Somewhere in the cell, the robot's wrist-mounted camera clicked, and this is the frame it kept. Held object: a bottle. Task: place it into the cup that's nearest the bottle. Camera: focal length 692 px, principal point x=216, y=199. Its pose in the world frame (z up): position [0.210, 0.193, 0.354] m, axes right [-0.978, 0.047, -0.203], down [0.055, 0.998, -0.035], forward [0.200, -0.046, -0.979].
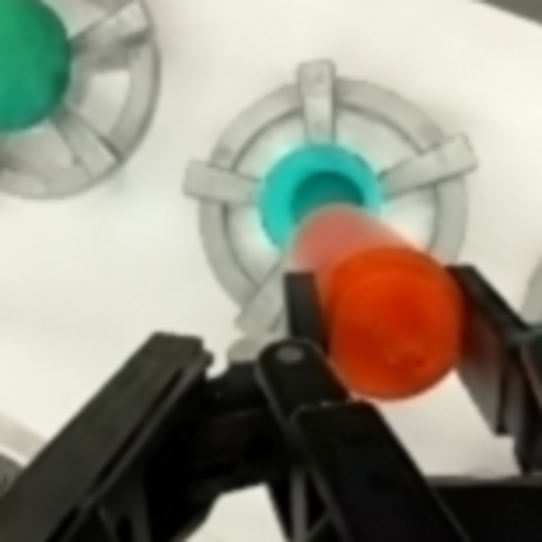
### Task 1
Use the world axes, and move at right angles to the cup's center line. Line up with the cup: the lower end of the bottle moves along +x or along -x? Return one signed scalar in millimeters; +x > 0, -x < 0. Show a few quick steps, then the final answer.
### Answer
Move right ≈ -8.5 mm, along [-1.00, 0.05, 0.00]
Move toward the bottom of the picture ≈ -17.7 mm, along [0.05, 1.00, 0.00]
x: -8.5 × -1.0 + -17.7 × 0.05 = 7.6 mm
Answer: 7.6

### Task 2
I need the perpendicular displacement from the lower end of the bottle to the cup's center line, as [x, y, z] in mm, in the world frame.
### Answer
[7.6, -18.0, 0.0]

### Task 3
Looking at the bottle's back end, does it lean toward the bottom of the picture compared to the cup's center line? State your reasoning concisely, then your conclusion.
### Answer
Leading end at x=339, y=253
50 mm back along its center line: x=358, y=298
If it were straight, that would be at x=334, y=260
The difference has a component of 37.3 px toward the bottom of the picture
At about 3.71 px/mm, that's 37.3 / 3.71 = 10.1 mm
Its back end leans asin(10.1 / 50) = 12° that way, so its leading end points toward the top of the picture
Answer: yes

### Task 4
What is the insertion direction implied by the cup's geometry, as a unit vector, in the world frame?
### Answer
[0.00, 0.00, -1.00]

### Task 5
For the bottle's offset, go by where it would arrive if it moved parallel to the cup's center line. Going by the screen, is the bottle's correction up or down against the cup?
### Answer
The correction is up on the screen.

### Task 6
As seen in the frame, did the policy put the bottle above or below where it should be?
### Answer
Below

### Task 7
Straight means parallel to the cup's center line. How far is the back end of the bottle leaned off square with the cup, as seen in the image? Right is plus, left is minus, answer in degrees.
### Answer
7°

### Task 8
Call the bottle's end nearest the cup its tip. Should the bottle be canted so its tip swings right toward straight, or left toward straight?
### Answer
Right

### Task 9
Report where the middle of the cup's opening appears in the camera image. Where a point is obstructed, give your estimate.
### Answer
x=319, y=204

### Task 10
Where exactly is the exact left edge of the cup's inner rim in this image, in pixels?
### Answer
x=261, y=204

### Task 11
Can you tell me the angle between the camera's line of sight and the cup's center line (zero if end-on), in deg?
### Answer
4

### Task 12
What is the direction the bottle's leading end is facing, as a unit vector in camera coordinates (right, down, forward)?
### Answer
[0.07, -0.17, 0.98]

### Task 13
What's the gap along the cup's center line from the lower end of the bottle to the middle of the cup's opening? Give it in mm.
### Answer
Hard to tell from nearly end-on: probably 15 to 43 mm. A side view would help.

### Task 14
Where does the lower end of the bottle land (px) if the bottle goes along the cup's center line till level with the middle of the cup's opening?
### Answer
x=342, y=249
